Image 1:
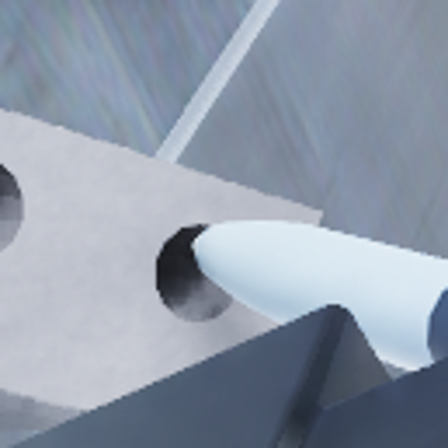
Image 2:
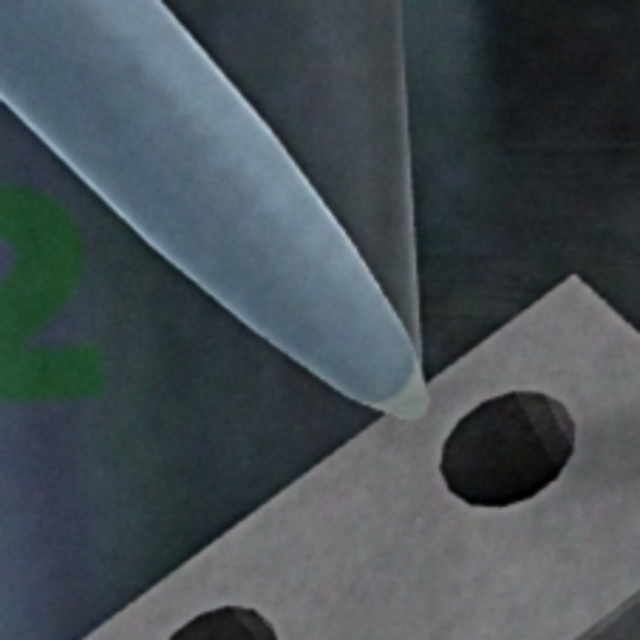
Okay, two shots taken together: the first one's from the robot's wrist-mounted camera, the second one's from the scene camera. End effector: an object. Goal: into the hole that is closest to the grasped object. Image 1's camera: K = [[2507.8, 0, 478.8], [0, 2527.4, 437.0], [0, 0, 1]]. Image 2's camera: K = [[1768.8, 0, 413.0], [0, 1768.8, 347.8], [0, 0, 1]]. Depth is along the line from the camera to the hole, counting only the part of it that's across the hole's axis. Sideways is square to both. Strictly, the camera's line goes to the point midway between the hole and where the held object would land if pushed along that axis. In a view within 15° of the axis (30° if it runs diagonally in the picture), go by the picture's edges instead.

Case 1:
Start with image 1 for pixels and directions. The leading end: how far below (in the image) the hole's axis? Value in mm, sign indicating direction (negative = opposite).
-3.1
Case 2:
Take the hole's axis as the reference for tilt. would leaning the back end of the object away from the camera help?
yes
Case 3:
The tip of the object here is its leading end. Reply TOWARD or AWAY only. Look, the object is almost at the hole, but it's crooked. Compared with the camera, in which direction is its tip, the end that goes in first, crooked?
AWAY
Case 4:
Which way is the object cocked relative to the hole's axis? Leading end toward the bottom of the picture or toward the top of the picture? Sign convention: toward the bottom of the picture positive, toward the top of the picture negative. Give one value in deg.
-4
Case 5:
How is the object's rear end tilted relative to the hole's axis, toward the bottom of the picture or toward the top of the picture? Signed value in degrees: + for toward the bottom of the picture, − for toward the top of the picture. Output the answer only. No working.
4
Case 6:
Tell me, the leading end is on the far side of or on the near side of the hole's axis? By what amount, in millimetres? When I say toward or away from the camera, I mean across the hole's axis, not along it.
near side, 3.7 mm
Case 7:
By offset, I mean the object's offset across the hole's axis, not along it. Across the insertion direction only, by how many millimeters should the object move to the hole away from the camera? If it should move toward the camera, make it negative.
+3.7 mm
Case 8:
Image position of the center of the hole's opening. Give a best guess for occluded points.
[198, 273]
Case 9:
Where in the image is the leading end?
[203, 246]
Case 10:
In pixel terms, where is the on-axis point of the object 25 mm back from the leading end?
[283, 270]
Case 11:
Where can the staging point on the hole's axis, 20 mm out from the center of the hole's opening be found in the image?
[284, 284]
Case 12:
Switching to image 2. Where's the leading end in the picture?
[414, 405]
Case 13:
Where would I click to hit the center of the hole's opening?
[507, 448]
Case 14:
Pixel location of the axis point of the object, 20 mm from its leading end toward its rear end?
[285, 267]
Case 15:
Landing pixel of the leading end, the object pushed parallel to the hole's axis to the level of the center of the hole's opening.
[449, 461]
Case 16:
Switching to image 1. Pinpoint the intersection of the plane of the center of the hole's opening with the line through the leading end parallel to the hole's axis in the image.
[172, 243]
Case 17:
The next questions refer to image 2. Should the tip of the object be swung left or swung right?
It should be swung left.
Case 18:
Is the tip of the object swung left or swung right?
It's swung right.
